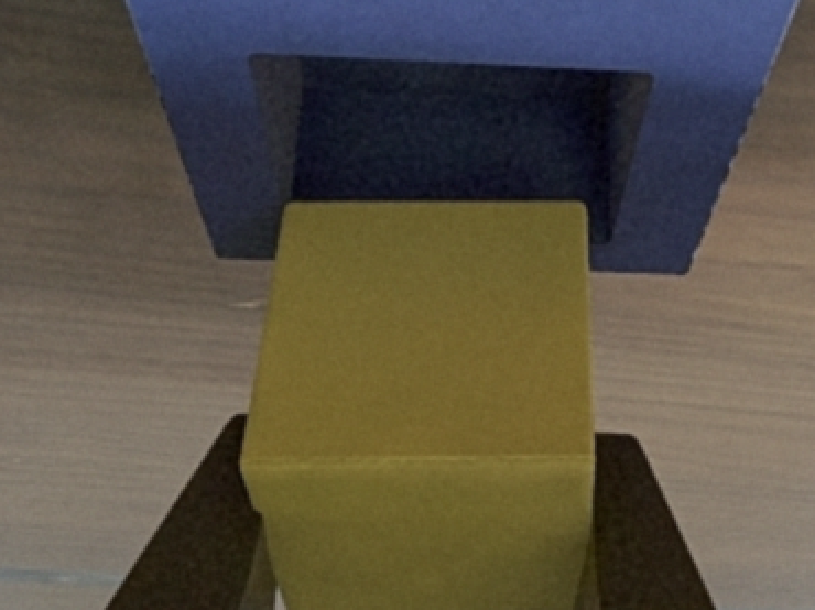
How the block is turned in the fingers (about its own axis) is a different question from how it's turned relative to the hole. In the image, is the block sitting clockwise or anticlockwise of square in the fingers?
anticlockwise

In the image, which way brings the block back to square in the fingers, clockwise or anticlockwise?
clockwise

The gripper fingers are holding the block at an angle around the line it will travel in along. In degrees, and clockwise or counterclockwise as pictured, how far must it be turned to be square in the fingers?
5 degrees, clockwise

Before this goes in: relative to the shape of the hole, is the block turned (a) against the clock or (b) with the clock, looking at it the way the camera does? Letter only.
a

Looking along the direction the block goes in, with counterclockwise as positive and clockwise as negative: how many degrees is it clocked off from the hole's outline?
4°

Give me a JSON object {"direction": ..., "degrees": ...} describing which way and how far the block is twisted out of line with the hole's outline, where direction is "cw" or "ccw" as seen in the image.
{"direction": "ccw", "degrees": 4}

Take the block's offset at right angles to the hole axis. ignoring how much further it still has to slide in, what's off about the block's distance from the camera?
it's too far

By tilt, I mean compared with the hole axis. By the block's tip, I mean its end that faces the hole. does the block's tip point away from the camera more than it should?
yes

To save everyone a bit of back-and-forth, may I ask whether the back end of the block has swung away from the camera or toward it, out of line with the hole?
Toward
